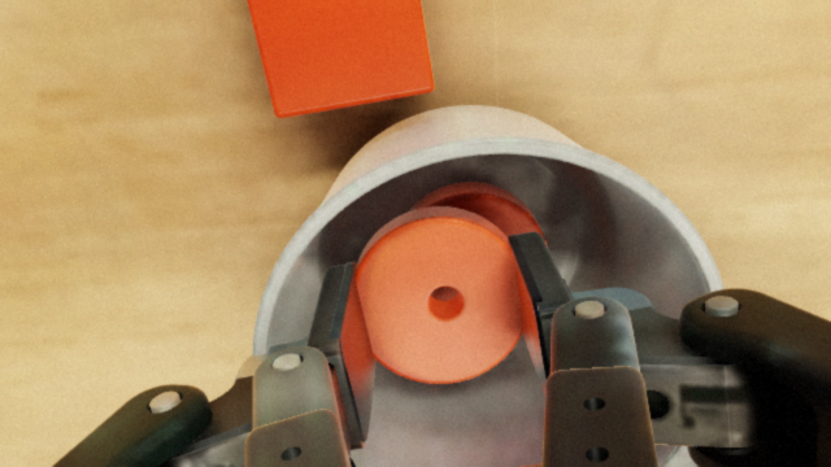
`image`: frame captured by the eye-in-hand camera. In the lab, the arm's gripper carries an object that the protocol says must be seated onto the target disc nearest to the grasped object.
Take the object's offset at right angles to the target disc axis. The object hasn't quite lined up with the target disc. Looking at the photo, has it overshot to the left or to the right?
It has overshot to the left.

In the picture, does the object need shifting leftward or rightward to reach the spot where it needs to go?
It needs shifting rightward.

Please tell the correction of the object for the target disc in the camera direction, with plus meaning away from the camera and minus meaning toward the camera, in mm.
+3.4 mm

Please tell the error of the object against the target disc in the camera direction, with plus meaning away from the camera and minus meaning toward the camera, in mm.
-3.4 mm

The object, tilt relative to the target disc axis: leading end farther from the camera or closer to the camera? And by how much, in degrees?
Farther, 5 degrees

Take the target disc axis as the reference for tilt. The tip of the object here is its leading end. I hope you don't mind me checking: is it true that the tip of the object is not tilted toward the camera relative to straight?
Yes

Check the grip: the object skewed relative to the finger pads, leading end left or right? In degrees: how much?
0 degrees
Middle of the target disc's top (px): [471, 268]
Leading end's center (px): [438, 287]
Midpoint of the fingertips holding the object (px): [439, 290]
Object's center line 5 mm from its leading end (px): [439, 295]
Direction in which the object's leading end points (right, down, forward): [0.00, -0.29, 0.96]
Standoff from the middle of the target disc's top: 14.2 mm
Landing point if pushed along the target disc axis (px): [435, 260]
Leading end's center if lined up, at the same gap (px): [477, 294]
